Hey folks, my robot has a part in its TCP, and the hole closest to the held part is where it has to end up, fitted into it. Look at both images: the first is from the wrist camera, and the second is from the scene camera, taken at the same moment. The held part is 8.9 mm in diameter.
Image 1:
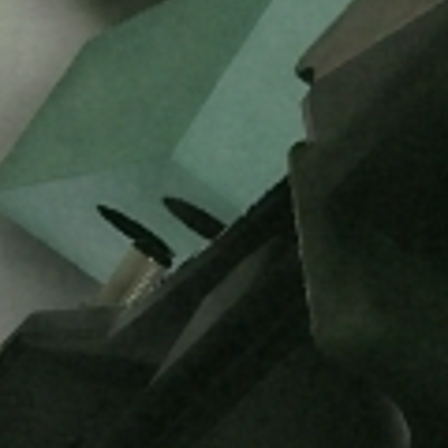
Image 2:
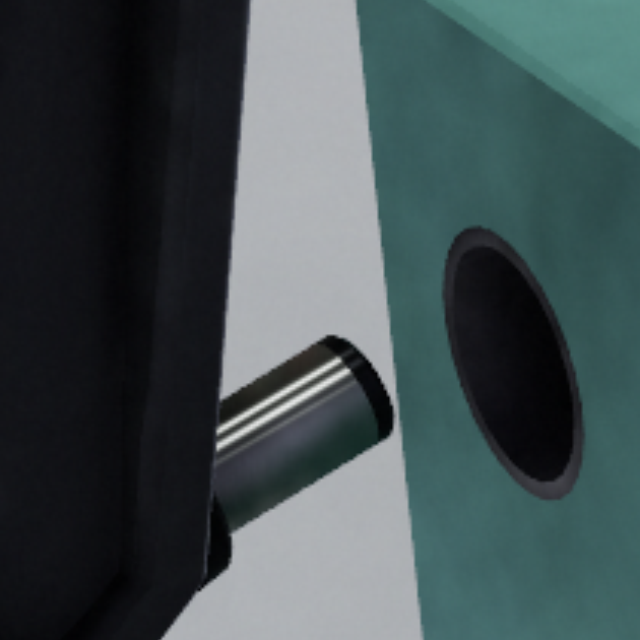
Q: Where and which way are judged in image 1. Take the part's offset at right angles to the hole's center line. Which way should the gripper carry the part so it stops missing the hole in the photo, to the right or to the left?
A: It should carry it to the right.

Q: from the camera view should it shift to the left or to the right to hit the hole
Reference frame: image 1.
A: to the right

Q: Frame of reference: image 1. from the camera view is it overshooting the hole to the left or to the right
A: to the left

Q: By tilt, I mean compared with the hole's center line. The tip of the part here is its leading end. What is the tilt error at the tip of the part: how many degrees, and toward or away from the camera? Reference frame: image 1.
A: 13° toward the camera

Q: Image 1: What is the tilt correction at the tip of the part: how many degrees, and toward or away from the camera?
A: 13° away from the camera
